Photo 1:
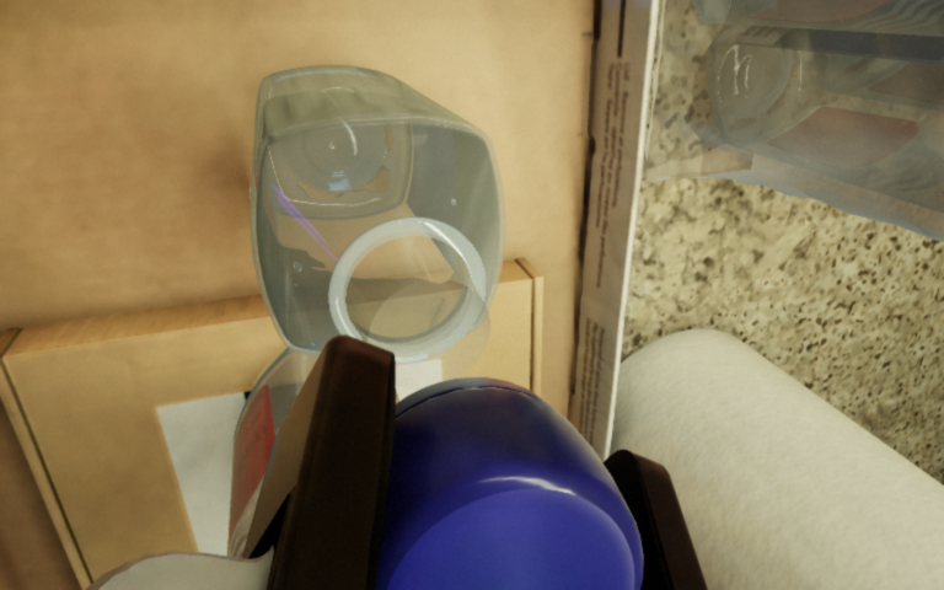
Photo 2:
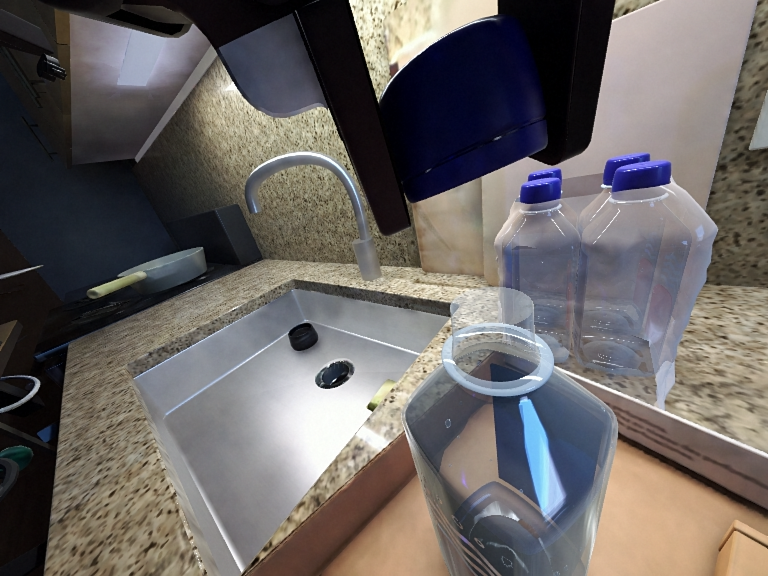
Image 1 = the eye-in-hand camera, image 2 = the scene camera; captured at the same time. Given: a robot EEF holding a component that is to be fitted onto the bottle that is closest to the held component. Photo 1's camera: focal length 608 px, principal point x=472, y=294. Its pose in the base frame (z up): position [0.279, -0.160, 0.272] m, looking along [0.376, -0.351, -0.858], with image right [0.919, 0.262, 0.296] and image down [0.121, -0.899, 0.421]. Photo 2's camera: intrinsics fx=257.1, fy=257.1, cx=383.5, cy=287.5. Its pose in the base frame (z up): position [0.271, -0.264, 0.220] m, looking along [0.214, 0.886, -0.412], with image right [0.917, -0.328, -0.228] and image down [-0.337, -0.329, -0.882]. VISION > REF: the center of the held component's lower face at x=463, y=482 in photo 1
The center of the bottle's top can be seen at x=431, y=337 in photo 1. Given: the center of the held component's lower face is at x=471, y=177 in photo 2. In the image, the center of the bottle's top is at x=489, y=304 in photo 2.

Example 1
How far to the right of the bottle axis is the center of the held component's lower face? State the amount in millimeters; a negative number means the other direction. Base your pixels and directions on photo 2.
-2.0
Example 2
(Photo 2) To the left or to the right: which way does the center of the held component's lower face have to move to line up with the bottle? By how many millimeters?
Right, 2.0 mm
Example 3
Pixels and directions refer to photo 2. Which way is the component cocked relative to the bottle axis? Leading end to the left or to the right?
Right
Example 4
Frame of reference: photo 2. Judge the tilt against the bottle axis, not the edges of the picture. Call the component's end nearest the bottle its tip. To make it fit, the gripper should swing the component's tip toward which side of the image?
Left
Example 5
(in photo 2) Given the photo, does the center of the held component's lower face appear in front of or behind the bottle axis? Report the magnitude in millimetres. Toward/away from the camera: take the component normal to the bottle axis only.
In front, 4.2 mm
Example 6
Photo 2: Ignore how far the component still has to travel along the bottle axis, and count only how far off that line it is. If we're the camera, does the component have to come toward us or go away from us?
away from us
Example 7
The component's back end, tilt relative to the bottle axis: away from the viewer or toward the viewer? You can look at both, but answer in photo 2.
Away
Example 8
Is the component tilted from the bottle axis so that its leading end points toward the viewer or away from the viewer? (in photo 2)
Toward
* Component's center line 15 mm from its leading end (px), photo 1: x=493, y=558
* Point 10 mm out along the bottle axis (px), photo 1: x=445, y=365
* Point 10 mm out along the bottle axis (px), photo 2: x=487, y=274
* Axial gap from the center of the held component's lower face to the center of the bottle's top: 36.3 mm
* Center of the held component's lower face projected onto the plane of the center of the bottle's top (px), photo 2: x=482, y=312
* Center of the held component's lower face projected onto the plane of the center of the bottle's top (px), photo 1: x=406, y=345
